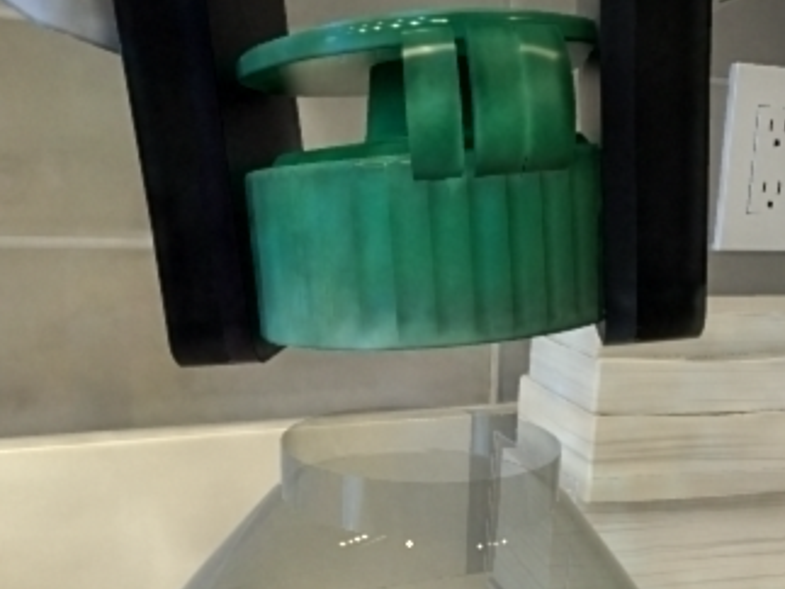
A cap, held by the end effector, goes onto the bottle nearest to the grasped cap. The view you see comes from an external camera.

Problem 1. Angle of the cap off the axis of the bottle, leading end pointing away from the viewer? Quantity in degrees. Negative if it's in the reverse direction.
1

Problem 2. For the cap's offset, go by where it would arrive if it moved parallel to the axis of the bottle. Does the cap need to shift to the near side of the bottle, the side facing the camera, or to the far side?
near

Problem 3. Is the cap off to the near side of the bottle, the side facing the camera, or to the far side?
far

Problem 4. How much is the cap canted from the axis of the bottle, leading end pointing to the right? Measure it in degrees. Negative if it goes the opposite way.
6
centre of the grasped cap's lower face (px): (442, 316)
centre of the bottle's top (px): (420, 487)
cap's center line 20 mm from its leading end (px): (423, 59)
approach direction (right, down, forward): [-0.03, 0.97, 0.23]
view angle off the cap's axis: 82°
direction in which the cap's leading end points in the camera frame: [0.08, 0.97, 0.24]
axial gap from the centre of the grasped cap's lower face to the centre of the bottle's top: 14.3 mm
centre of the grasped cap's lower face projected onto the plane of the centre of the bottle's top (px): (436, 481)
